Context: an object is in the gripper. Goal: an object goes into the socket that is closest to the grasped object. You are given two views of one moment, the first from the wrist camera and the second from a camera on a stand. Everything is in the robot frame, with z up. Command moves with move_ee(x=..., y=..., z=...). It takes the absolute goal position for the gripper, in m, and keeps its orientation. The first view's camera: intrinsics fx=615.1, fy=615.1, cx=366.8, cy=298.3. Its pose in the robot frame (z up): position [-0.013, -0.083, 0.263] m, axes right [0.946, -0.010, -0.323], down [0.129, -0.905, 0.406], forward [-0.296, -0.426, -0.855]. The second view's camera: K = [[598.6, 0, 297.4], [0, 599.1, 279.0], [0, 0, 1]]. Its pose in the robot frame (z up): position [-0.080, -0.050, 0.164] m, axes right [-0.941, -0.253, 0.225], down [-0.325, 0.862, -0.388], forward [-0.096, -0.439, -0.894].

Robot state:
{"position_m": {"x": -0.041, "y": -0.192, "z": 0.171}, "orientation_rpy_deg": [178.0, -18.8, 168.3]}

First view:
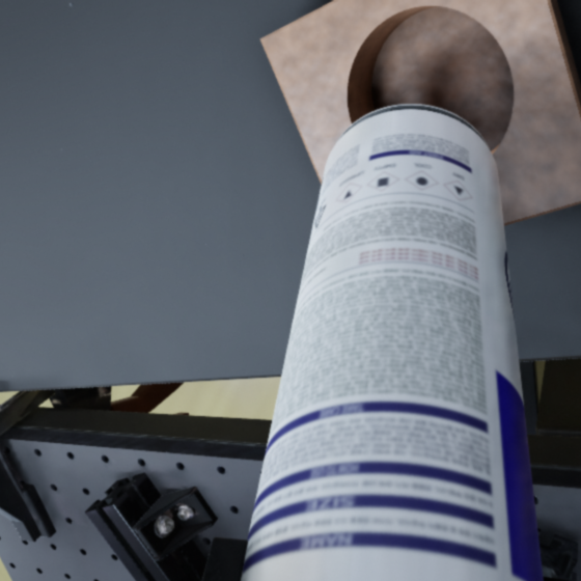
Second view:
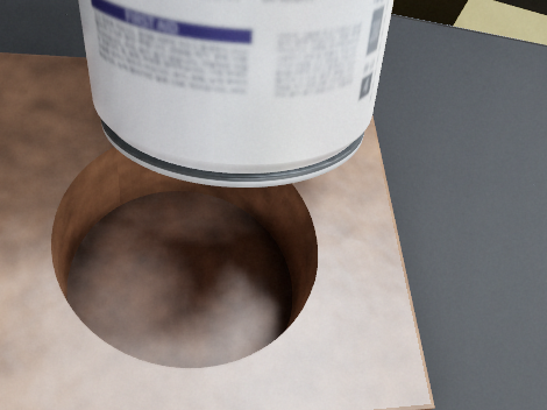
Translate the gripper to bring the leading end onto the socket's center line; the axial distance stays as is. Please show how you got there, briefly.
Now at {"x": -0.041, "y": -0.192, "z": 0.171}
Move by {"x": 0.001, "y": 0.024, "z": 0.000}
x: -0.041 + 0.001 = -0.040
y: -0.192 + 0.024 = -0.168
z: 0.171 + 0.000 = 0.171
=> move_ee(x=-0.040, y=-0.168, z=0.171)
